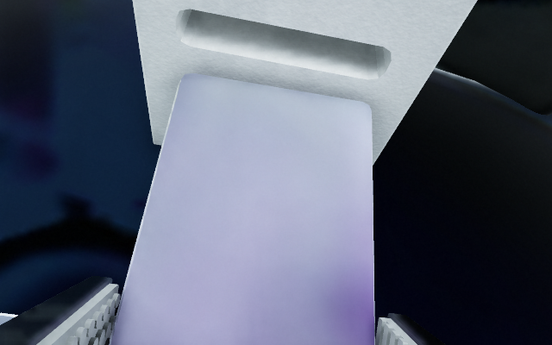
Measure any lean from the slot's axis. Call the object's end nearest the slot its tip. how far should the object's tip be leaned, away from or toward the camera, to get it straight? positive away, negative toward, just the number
+8°

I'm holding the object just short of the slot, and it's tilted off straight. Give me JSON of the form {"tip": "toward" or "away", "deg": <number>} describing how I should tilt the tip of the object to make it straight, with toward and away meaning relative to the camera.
{"tip": "away", "deg": 8}

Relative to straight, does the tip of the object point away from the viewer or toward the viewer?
toward

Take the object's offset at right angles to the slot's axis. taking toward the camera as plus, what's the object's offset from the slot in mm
-18.2 mm

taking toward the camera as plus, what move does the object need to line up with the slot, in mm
+18.2 mm

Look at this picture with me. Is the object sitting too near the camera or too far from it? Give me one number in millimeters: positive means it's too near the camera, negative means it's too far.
-18.2 mm
